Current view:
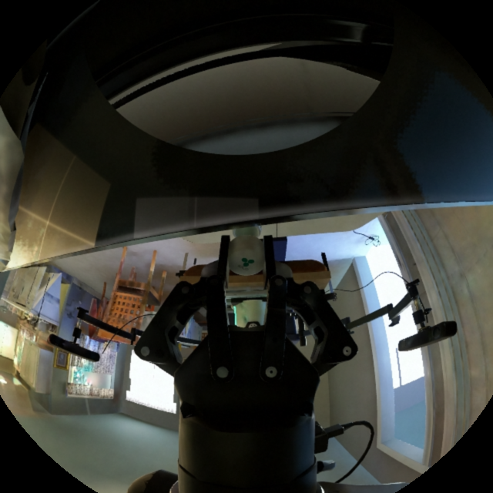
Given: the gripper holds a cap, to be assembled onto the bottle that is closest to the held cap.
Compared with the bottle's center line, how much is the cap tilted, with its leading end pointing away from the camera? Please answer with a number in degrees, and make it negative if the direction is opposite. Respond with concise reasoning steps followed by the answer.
If it were straight, the cap would be seen about 56° from end-on
It's seen about 43° from end-on
Its rear end leans 56 - 43 = 13° nearer to the camera, so its leading end points further from the camera
Answer: 13
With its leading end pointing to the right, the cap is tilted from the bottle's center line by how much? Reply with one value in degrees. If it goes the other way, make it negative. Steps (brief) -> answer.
Leading end at (246, 248)
10 mm back along its center line: (246, 257)
If it were straight, that would be at (246, 258)
The difference has a component of 0.0 px to the right
At about 1.27 px/mm, that's 0.0 / 1.27 = 0.0 mm
Its rear end leans asin(0.0 / 10) = 0° that way
Answer: 0
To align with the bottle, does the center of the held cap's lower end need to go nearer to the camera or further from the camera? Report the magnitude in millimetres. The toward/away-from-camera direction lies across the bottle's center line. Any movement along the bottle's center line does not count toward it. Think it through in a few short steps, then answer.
Leading end at (246, 248), bottle at (246, 232)
Gap along the axis ≈ 16.4 mm
Pushed straight on, it lands at (246, 232)
Its miss has a component of 0.2 px nearer to the camera
Scale that way ≈ 0.72 px/mm
Offset = 0.2 / 0.72 = 0.3 mm
Answer: further, 0.3 mm
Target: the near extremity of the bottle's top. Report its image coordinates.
(246, 223)
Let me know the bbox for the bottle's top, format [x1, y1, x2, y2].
[232, 223, 260, 241]
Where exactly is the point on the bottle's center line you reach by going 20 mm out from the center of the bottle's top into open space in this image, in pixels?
(246, 252)
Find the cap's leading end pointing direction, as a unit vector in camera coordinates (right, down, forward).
[-0.01, -0.67, 0.74]
